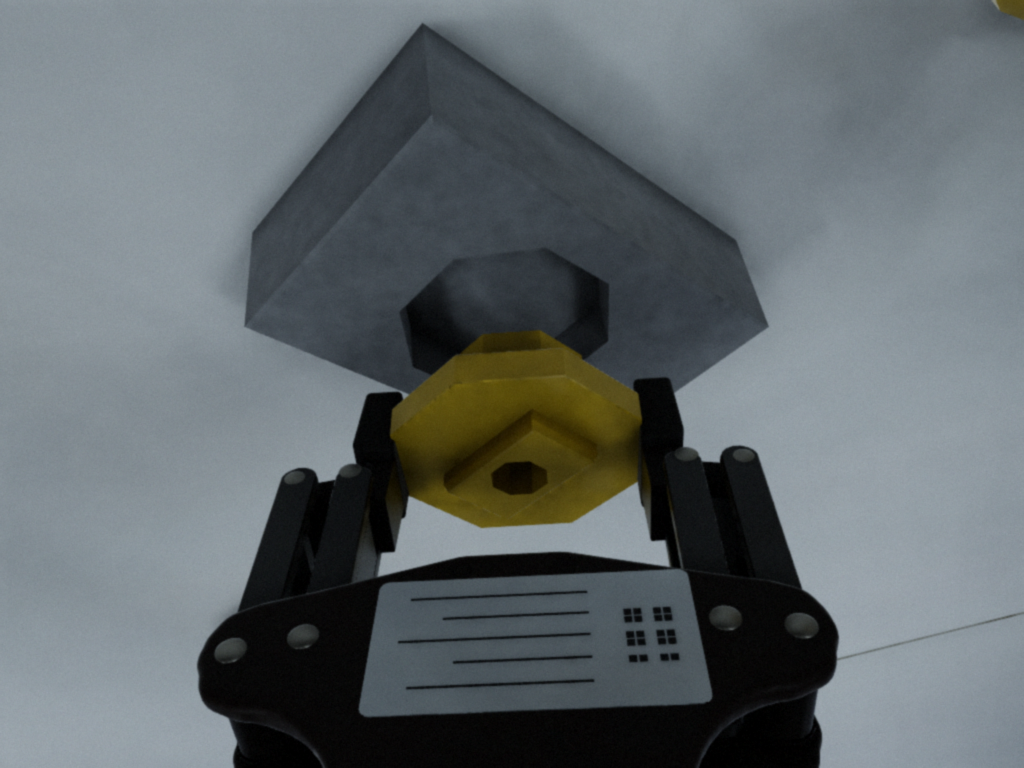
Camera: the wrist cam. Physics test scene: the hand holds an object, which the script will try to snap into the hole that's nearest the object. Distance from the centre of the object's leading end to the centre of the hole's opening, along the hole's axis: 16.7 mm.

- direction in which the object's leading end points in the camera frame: [-0.02, -0.75, 0.66]
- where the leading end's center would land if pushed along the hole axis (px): (507, 319)
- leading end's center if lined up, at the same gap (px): (516, 384)
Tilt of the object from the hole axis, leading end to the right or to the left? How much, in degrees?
5 deg right
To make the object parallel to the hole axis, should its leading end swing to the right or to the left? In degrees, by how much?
5 deg left
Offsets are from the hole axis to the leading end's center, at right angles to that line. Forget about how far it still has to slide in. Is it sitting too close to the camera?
Yes
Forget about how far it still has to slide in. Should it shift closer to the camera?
No
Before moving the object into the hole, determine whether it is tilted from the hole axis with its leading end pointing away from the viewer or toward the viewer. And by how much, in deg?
4 deg away
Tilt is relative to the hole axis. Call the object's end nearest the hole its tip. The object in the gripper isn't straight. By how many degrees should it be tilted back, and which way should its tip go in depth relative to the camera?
4°, tip toward the camera
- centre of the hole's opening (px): (507, 327)
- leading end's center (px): (516, 377)
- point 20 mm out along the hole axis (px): (517, 396)
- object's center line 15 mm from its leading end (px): (518, 432)
